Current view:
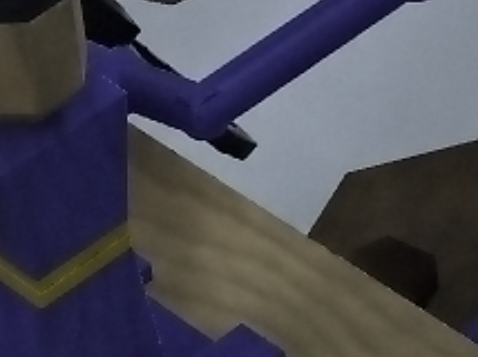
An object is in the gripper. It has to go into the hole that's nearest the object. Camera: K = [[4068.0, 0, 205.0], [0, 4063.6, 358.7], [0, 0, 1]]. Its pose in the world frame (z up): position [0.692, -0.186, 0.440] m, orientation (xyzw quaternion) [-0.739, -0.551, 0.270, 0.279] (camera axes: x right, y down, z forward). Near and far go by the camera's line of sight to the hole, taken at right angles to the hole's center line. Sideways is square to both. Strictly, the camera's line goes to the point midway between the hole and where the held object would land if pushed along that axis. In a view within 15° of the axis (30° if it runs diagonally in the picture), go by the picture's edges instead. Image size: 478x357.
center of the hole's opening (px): (389, 278)
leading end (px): (250, 152)
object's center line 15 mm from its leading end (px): (168, 87)
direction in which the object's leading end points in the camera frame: [0.69, 0.51, 0.51]
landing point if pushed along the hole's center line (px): (373, 250)
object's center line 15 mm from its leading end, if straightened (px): (177, 93)

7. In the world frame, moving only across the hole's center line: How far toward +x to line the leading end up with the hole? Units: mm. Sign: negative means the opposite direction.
6.2

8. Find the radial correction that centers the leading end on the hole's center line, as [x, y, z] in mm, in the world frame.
[6.2, 0.5, 0.3]

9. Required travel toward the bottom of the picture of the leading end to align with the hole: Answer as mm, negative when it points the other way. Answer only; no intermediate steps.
1.5

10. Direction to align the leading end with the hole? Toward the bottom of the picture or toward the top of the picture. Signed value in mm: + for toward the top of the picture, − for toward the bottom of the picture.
-1.5

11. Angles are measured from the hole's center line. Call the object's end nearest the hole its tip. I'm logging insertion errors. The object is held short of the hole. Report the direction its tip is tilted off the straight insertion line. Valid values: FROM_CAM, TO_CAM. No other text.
TO_CAM

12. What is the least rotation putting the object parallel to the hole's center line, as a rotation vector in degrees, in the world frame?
[-3, 7, 5]

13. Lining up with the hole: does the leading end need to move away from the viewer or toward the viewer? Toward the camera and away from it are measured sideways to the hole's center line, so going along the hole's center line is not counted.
toward

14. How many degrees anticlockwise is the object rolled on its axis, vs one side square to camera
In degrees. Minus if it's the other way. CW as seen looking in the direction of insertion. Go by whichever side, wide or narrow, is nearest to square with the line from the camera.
-6.6
